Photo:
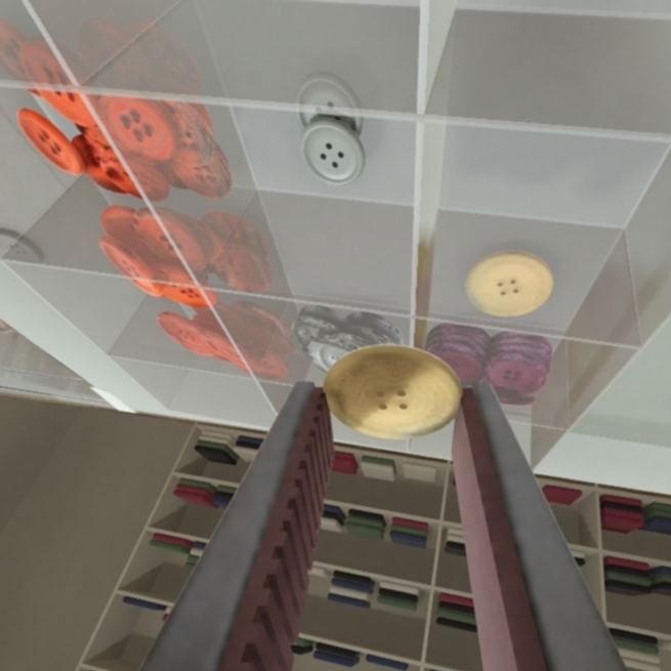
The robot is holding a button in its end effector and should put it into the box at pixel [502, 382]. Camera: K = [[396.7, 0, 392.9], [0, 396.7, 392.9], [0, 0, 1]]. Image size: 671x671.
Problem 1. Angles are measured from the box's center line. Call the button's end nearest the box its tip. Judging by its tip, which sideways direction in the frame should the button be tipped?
Right

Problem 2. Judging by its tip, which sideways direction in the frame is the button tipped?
Left

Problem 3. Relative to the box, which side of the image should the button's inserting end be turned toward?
Right

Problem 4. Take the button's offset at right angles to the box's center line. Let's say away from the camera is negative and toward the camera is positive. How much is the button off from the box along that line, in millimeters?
+29.3 mm

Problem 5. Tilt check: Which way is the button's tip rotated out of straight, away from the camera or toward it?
The tip is rotated 9° away from the camera.

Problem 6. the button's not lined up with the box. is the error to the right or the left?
to the left
